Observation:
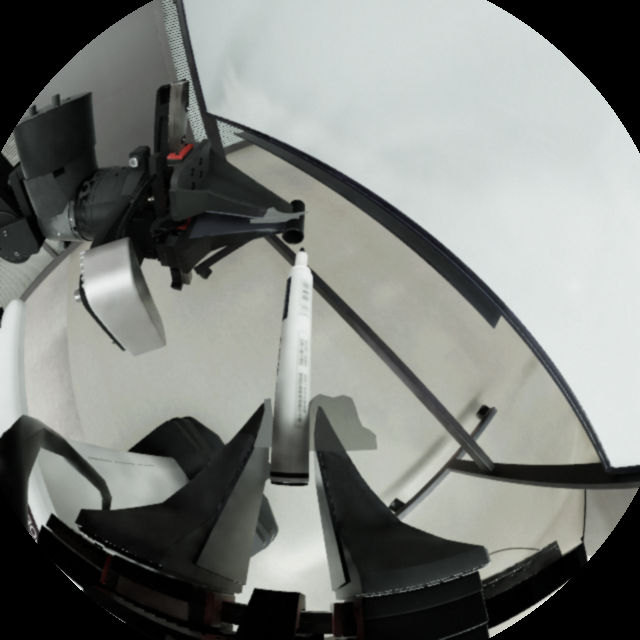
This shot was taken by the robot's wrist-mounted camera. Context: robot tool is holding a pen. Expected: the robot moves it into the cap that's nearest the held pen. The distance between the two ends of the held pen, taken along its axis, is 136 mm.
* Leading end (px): (302, 247)
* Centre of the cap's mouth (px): (293, 236)
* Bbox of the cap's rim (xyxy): [284, 230, 302, 243]
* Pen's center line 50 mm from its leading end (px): (297, 308)
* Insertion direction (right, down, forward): [0.01, -0.87, 0.49]
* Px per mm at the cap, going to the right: 1.5
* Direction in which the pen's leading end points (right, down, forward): [0.00, -0.83, 0.55]
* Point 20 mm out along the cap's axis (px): (290, 258)
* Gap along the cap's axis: 2.8 mm
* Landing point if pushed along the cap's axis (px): (302, 245)
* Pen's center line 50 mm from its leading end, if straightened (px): (297, 312)
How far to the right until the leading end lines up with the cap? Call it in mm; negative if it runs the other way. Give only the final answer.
-6.8
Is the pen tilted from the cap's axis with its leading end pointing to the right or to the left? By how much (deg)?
0°
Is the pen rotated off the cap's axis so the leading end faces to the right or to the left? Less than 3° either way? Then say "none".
none
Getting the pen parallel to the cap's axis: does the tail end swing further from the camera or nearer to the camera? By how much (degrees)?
Further, 4°
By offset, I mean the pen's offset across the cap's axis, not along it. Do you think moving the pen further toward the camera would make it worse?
No
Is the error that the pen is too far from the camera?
Yes
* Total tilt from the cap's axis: 4°
